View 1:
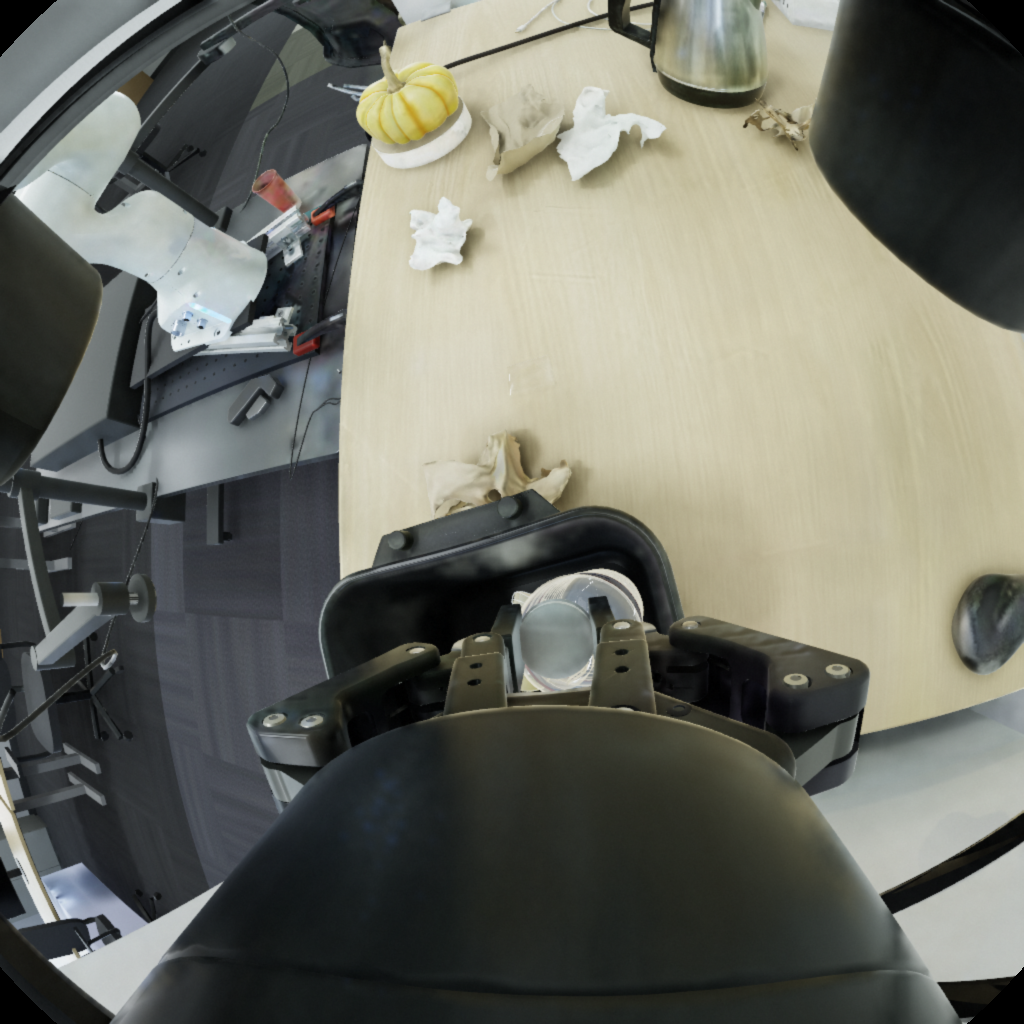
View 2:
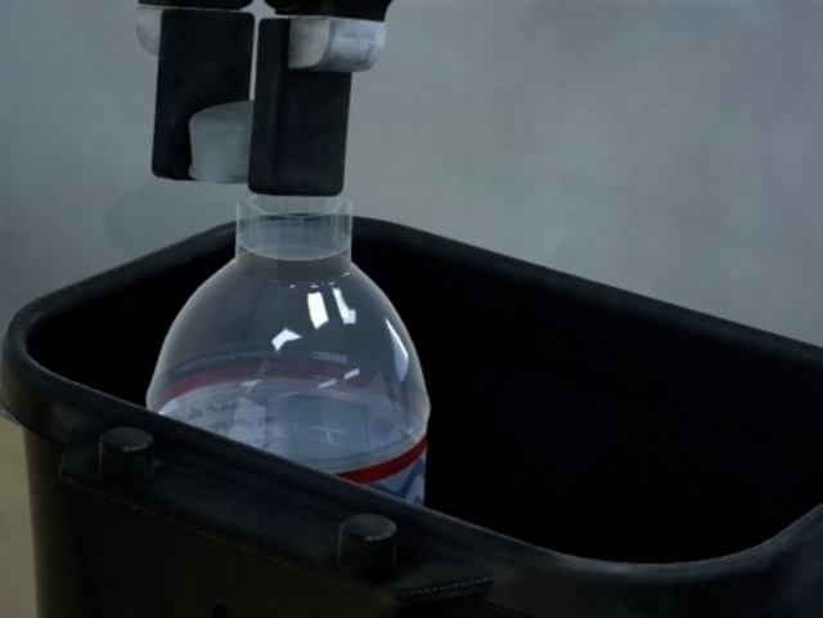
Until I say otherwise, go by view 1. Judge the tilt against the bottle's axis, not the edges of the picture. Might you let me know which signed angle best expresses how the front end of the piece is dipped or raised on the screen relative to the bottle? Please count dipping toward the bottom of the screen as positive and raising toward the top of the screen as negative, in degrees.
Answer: +2.8°

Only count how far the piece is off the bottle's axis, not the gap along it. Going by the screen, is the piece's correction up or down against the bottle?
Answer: The correction is down on the screen.

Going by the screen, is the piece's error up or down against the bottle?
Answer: The error is up on the screen.

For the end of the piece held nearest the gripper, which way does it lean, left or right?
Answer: right

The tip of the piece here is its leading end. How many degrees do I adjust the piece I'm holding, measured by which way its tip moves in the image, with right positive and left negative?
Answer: 8.9°

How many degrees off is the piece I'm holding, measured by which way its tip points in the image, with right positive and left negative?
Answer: -8.9°
